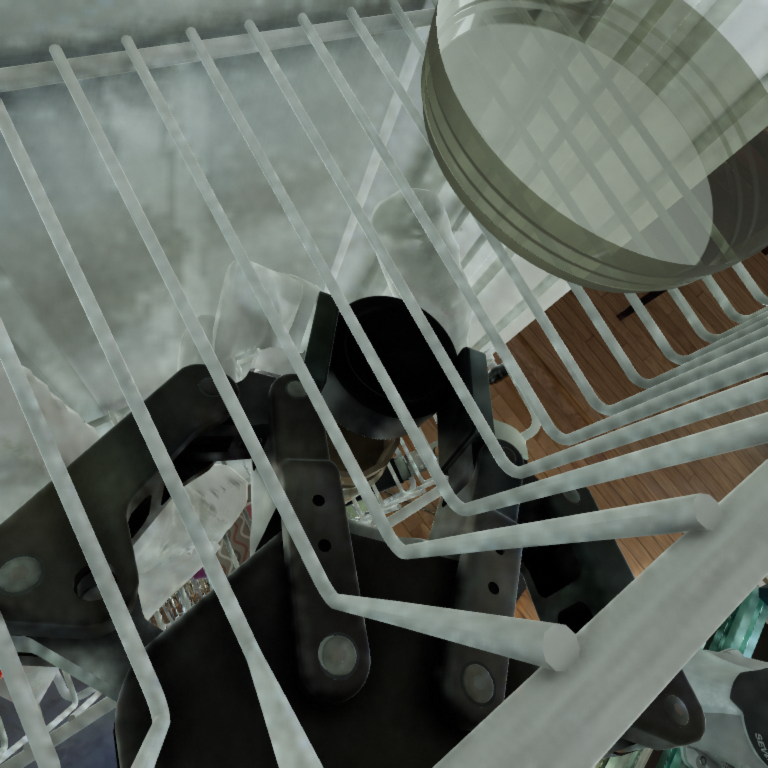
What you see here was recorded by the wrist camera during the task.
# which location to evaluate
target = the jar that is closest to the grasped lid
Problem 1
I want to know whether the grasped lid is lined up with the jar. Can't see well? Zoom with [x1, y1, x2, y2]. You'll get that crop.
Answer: [200, 270, 490, 560]
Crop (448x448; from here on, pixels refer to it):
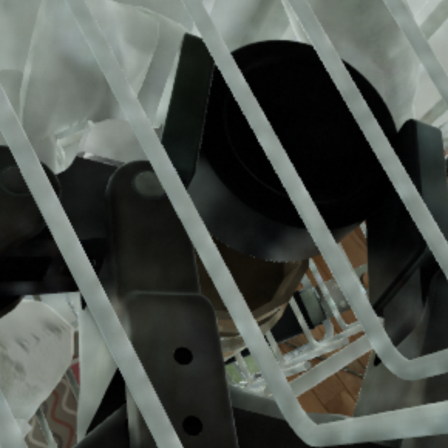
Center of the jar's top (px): [232, 239]
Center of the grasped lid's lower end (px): [271, 168]
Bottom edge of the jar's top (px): [229, 322]
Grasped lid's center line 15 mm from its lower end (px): [296, 135]
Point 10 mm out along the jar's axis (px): [241, 226]
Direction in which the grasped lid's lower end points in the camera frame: [-0.35, 0.44, 0.82]
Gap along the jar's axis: 18.5 mm
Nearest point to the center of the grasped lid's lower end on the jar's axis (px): [250, 215]
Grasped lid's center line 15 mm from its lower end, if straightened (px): [290, 142]
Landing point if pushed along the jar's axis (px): [251, 196]
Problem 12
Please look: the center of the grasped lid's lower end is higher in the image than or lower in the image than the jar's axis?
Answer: Higher
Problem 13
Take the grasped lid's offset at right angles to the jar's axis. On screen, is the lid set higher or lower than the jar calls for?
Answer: higher
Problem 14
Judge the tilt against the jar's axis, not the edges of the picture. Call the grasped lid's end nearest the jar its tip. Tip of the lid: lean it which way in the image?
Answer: Right
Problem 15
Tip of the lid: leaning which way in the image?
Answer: Left
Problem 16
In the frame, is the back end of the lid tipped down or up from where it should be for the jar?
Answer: up
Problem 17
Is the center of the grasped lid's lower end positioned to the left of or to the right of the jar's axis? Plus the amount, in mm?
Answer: Right, 4.6 mm
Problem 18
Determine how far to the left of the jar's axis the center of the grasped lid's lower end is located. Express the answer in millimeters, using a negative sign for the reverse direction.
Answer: -4.6
